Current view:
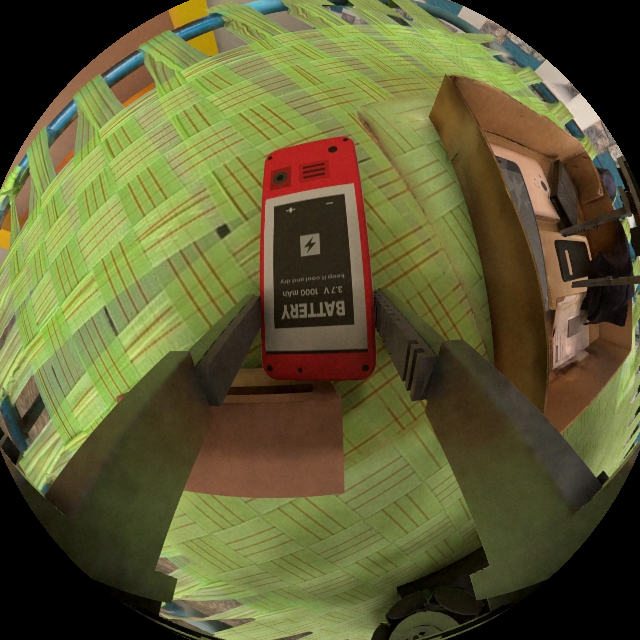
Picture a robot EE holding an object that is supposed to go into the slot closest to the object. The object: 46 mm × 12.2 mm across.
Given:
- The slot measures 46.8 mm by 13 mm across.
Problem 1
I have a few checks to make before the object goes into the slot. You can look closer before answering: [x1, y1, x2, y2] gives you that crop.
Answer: [110, 80, 500, 470]
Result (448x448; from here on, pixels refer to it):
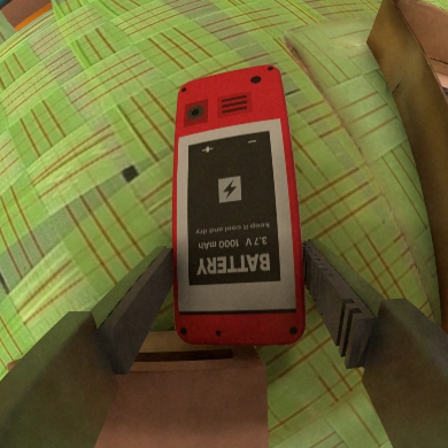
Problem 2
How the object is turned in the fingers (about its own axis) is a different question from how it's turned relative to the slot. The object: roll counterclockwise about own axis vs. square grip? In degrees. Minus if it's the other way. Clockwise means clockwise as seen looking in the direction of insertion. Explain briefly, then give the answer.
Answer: Across its leading end, its midline runs from (188, 341) to (298, 342)
Square in the fingers, that would run from (184, 344) to (297, 339)
So it's rolled about 14° clockwise
Answer: -14
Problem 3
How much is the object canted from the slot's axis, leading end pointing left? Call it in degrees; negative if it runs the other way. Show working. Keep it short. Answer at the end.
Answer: Leading end at (240, 342)
50 mm back along its center line: (234, 203)
If it were straight, that would be at (232, 201)
The difference has a component of 2.8 px right
At about 2.76 px/mm, that's 2.8 / 2.76 = 1.0 mm
Its back end leans asin(1.0 / 50) = 1° that way, so its leading end points left
Answer: 1
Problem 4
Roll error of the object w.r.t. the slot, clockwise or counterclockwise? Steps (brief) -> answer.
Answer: Across its leading end, its midline runs from (188, 341) to (298, 342)
Matched to the slot, that would run from (183, 345) to (296, 338)
So it's rolled about 19° clockwise
Answer: Clockwise
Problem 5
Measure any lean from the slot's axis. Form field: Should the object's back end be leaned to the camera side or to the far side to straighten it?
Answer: The back end should be leaned 3° to the camera side.
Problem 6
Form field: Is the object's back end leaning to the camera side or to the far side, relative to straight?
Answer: The back end leans 3° to the far side.
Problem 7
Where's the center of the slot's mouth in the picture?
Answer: (168, 356)
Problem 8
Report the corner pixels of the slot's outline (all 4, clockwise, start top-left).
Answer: (101, 361), (114, 352), (232, 348), (234, 358)
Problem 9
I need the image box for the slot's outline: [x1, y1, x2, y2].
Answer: [101, 348, 234, 361]
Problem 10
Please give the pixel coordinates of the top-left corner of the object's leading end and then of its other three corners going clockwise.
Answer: (181, 344), (195, 339), (299, 339), (297, 346)
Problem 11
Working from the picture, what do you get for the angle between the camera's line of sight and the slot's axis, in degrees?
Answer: 75
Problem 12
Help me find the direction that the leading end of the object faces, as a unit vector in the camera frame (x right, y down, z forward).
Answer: [0.04, 1.00, -0.06]
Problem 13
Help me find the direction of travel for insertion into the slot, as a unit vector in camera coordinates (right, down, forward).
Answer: [0.06, 1.00, -0.01]
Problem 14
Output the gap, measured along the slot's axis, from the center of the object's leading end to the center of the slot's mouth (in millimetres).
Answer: 3.6
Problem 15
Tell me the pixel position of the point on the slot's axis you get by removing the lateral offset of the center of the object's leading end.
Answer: (166, 346)
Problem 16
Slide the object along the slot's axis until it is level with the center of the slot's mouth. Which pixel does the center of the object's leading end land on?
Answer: (241, 352)
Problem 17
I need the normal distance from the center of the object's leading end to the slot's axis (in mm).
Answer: 26.3
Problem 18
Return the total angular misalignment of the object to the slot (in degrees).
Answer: 3
